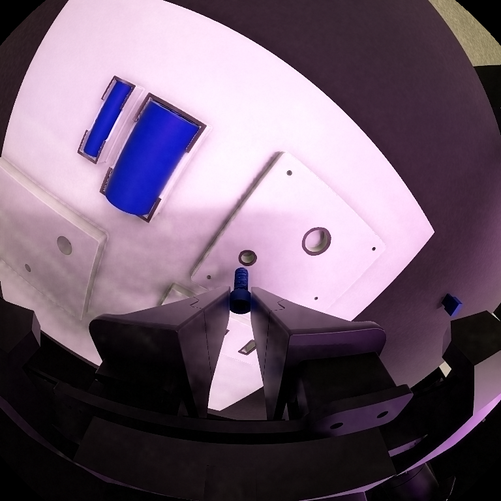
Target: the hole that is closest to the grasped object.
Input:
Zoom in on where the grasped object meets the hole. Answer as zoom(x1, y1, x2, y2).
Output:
zoom(200, 240, 300, 340)
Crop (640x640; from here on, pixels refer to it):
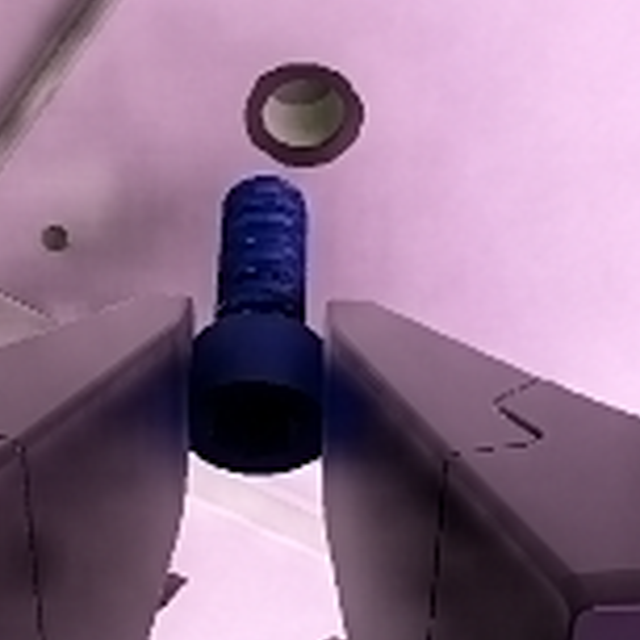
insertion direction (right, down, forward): [-0.06, -0.47, 0.88]
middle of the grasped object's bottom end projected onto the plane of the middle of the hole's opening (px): x=261, y=127
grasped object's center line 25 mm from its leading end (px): x=257, y=403
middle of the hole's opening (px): x=303, y=115
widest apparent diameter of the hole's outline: 83 px
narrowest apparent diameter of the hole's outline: 71 px

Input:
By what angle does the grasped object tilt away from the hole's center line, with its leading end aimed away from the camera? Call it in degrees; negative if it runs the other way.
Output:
-8

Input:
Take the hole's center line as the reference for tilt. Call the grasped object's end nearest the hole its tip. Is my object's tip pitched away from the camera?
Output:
No.
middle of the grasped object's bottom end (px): x=265, y=207

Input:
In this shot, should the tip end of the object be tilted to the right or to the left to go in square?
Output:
It should be tilted to the left.

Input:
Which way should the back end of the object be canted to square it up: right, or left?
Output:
It should be canted right.
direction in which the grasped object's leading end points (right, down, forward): [0.00, -0.59, 0.81]

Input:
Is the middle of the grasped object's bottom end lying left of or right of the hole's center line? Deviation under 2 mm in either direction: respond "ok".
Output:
left

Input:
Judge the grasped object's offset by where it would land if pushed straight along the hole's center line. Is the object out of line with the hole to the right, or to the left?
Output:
left

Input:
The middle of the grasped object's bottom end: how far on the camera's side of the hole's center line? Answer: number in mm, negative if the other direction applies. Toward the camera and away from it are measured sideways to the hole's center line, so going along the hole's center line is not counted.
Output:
-1

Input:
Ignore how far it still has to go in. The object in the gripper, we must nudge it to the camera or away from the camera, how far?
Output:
To the camera, 1 mm.
